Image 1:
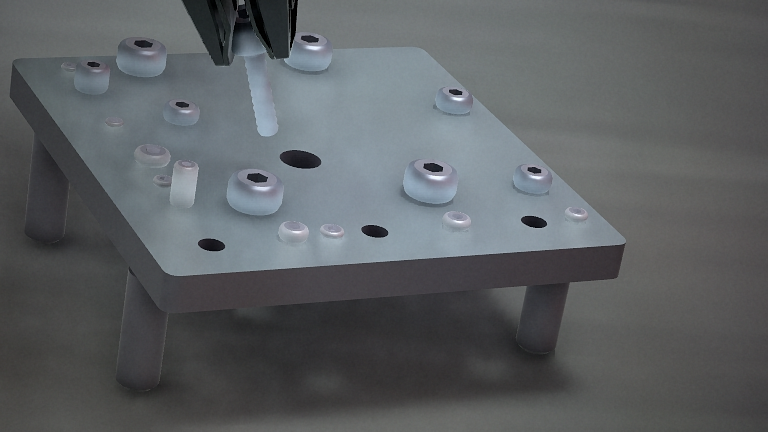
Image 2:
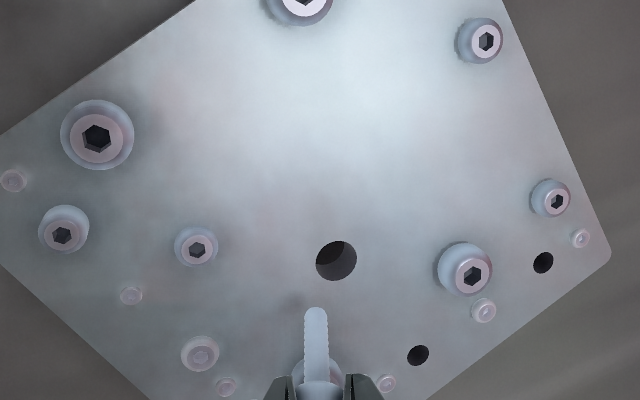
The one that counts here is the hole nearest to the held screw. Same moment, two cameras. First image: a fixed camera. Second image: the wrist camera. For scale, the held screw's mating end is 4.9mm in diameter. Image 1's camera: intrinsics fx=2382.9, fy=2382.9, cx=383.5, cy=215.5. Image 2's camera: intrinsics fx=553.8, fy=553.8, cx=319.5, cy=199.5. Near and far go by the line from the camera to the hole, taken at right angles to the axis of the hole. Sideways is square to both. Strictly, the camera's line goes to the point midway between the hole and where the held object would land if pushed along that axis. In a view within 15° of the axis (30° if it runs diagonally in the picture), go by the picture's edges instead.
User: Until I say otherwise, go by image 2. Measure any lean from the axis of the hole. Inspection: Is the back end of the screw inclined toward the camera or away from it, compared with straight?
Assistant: The back end is inclined 2° away from the camera.

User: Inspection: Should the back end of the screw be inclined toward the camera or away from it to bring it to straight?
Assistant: The back end should be inclined 2° toward the camera.

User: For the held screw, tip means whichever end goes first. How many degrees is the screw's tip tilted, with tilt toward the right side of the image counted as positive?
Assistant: 18°

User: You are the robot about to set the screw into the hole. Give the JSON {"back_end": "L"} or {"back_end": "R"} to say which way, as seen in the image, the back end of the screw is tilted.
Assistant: {"back_end": "L"}

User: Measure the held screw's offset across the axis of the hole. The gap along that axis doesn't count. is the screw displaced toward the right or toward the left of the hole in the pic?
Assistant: toward the left

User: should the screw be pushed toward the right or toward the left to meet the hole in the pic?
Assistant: toward the right

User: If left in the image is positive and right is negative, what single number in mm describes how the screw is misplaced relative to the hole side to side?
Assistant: +10.3 mm

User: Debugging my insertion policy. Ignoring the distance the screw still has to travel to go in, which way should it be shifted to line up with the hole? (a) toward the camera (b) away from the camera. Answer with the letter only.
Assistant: a

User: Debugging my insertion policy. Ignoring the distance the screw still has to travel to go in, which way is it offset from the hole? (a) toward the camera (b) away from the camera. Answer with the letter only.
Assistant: b

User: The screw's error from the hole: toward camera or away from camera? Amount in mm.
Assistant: Away from camera, 3.0 mm.
